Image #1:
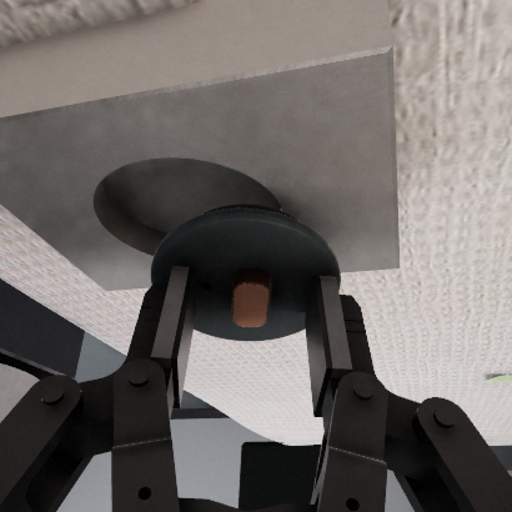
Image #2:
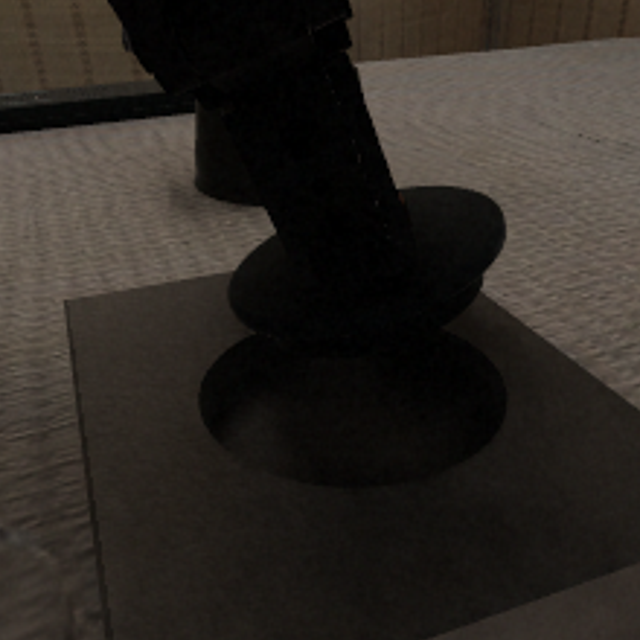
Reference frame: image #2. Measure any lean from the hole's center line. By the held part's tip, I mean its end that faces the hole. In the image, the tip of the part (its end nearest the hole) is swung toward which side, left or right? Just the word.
right
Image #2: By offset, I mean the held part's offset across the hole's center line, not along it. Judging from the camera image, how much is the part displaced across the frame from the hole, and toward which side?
4.6 mm toward the right
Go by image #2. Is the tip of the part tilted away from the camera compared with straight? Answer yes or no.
yes
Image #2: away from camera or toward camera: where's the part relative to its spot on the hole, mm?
away from camera, 20.4 mm
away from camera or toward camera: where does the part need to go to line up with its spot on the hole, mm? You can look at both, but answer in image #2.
toward camera, 20.4 mm
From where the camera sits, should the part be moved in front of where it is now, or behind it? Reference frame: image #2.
in front
